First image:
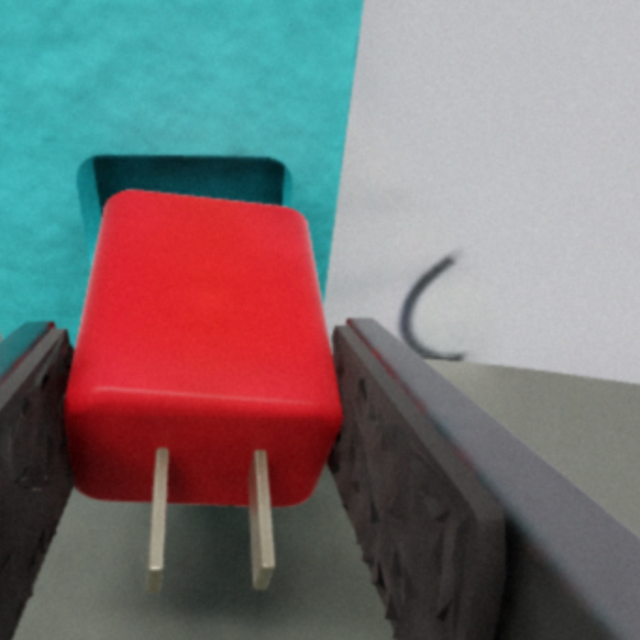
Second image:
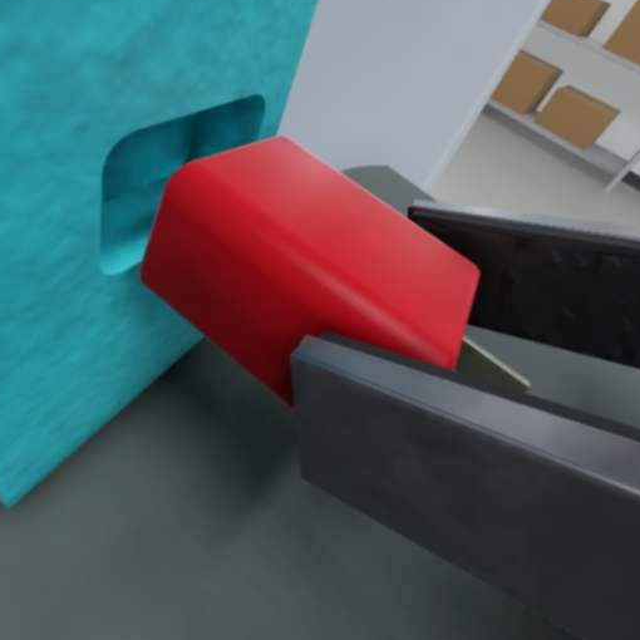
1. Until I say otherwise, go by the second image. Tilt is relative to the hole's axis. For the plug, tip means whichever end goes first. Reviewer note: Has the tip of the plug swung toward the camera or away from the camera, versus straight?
The tip has swung 2.8° toward the camera.
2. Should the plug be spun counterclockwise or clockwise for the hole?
Counterclockwise
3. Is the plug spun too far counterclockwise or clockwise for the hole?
Clockwise
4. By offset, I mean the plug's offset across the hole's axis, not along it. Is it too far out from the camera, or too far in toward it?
Too far out from the camera, 4 mm.
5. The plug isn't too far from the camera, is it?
Yes, it is.
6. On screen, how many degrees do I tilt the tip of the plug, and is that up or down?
2.4°, down
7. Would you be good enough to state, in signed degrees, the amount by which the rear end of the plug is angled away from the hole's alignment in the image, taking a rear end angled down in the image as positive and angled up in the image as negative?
+2.4°
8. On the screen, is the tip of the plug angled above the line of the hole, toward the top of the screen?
Yes
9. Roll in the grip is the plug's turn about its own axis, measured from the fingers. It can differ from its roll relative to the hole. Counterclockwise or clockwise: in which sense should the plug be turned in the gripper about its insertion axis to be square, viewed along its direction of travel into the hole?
Counterclockwise
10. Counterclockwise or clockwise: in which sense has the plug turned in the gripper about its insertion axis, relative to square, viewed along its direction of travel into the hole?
Clockwise
